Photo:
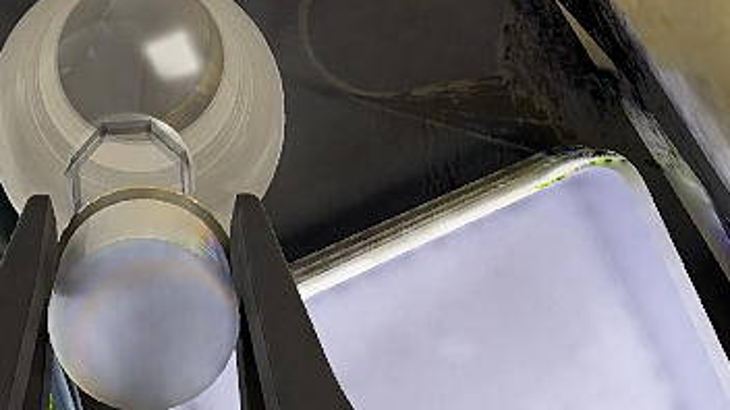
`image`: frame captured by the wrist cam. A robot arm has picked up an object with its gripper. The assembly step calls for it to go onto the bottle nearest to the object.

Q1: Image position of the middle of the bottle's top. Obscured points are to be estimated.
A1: x=128, y=196
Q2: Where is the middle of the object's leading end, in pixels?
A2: x=144, y=273
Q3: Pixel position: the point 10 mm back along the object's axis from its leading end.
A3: x=143, y=301
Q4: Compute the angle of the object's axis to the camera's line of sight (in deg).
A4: 25
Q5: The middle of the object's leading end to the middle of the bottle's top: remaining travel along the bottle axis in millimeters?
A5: 9.0 mm
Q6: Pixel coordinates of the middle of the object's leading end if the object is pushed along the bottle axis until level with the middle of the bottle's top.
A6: x=144, y=255
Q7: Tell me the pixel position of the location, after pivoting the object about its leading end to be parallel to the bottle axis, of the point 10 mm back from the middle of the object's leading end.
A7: x=143, y=297
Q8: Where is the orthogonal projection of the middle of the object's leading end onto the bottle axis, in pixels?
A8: x=127, y=211
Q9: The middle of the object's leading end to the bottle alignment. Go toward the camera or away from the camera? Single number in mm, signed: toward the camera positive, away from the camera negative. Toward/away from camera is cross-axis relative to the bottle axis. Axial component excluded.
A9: 11.2
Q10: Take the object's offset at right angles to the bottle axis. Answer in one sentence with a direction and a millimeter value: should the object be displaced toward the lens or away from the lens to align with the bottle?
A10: It should be displaced 11.2 mm toward the lens.
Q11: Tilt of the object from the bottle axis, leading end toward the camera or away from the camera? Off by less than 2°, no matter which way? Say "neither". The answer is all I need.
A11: Toward
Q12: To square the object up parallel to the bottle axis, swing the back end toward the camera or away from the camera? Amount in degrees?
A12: 4° toward
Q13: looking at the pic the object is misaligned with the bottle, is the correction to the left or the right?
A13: to the left
